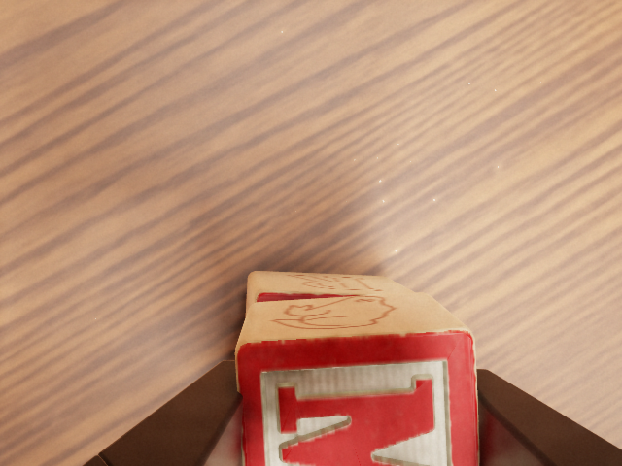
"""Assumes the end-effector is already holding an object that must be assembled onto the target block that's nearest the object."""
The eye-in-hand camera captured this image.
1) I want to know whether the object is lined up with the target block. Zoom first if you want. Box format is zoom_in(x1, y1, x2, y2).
zoom_in(200, 136, 530, 466)
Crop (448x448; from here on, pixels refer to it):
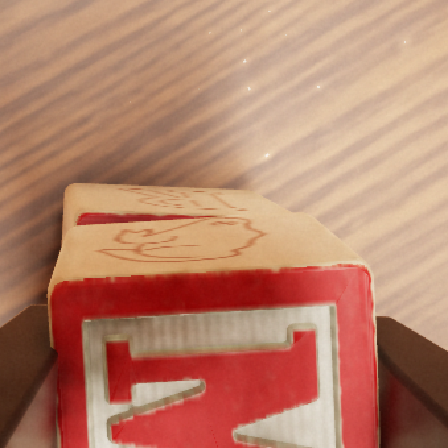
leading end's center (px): (196, 340)
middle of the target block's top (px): (188, 332)
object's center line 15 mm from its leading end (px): (206, 379)
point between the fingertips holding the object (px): (186, 356)
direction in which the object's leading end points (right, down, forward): [-0.03, -0.07, 1.00]
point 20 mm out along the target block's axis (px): (218, 381)
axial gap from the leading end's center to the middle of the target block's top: 0.46 cm
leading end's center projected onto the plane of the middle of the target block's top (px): (189, 330)
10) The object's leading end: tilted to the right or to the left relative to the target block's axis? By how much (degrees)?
6° right
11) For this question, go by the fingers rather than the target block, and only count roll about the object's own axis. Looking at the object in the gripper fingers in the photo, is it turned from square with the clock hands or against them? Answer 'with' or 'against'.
against
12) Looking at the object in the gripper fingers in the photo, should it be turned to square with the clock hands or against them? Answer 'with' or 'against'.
with
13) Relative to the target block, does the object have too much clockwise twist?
No.
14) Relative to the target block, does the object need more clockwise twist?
Yes.
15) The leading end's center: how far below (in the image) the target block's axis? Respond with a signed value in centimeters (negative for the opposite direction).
-0.02
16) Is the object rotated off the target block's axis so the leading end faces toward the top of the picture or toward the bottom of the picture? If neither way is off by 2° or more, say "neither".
neither
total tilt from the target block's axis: 6°
